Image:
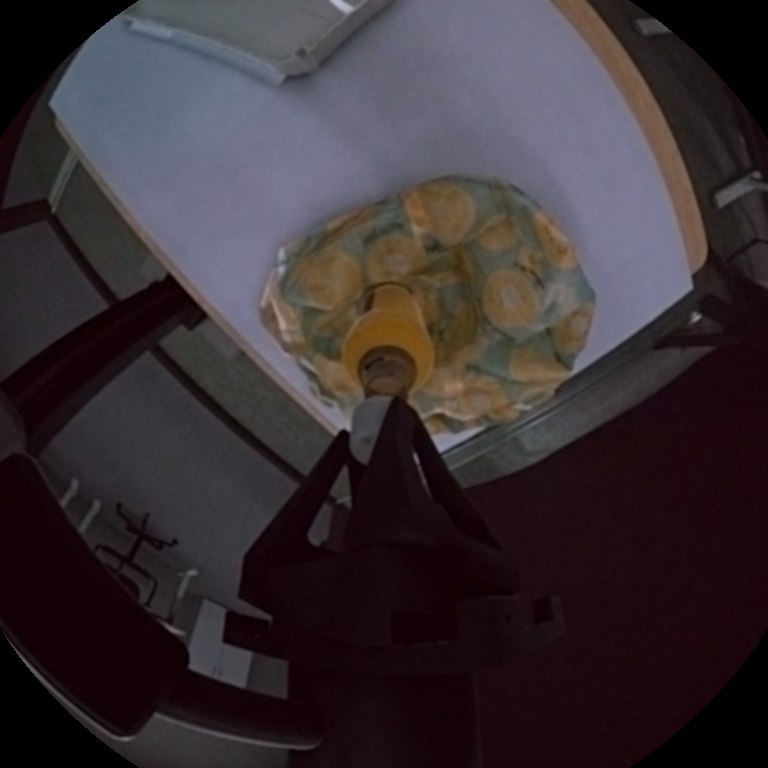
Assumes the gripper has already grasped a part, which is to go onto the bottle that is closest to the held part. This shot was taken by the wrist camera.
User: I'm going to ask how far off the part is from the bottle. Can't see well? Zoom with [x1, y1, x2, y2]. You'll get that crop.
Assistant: [330, 360, 430, 460]
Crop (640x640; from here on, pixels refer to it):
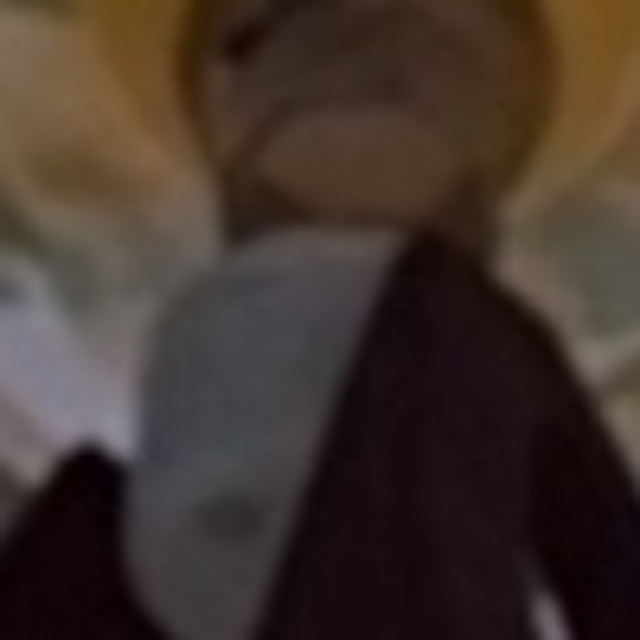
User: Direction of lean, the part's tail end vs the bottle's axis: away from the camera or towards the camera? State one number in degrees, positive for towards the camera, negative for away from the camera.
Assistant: -8.3
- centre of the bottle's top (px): (359, 217)
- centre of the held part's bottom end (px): (346, 377)
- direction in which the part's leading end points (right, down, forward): [0.03, -0.65, 0.76]
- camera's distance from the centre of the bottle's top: 16.9 cm
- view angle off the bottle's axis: 34.1°
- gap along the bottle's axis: 2.1 cm
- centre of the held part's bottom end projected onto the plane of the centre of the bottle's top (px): (354, 220)
